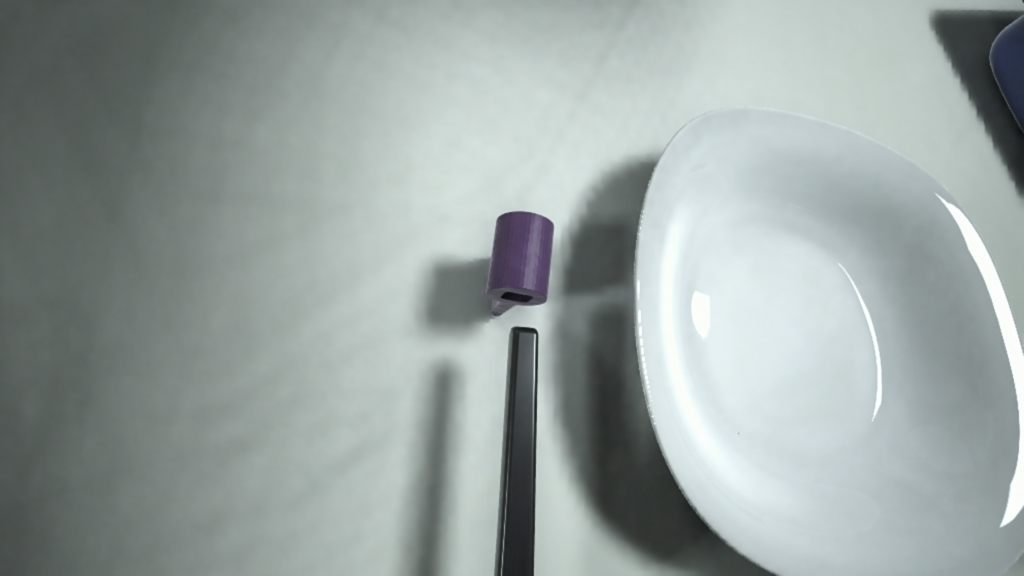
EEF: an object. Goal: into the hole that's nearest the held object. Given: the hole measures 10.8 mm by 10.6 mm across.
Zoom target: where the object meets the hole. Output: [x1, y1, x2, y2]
[420, 230, 630, 440]
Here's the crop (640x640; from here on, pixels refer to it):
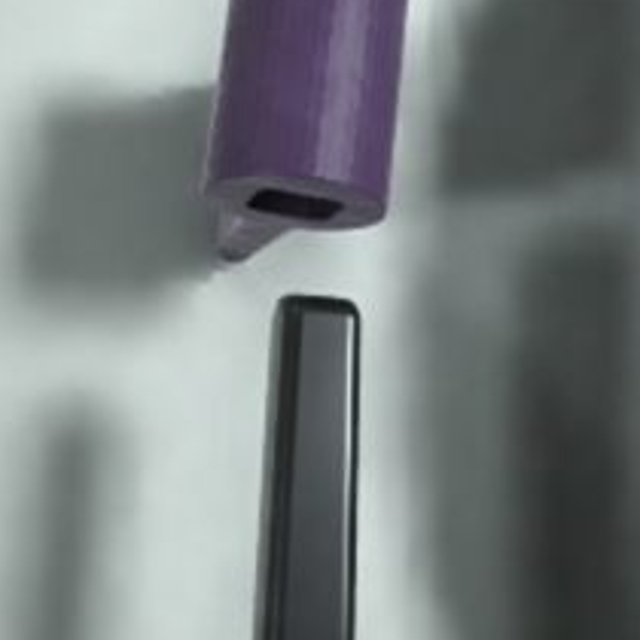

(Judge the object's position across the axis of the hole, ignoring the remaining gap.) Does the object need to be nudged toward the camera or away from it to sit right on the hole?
Away from it

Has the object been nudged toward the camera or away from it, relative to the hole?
Toward it

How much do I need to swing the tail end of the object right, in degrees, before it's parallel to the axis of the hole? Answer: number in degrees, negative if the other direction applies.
-4

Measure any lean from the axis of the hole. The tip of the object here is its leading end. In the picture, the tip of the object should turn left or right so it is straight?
right

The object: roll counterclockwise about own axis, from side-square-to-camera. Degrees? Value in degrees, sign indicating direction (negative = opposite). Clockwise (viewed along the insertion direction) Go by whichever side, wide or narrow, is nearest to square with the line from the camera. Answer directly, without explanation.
-13

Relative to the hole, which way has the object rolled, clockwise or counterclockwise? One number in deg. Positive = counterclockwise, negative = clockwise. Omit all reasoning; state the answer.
2

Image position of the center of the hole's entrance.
(294, 205)

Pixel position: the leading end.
(316, 296)

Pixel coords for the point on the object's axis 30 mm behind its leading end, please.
(304, 570)

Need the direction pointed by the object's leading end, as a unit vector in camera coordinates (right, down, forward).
[0.05, -0.96, 0.27]

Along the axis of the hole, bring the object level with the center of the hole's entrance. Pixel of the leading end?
(327, 202)

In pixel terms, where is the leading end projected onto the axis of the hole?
(283, 298)

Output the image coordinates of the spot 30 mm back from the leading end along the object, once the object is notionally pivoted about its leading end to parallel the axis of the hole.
(286, 568)
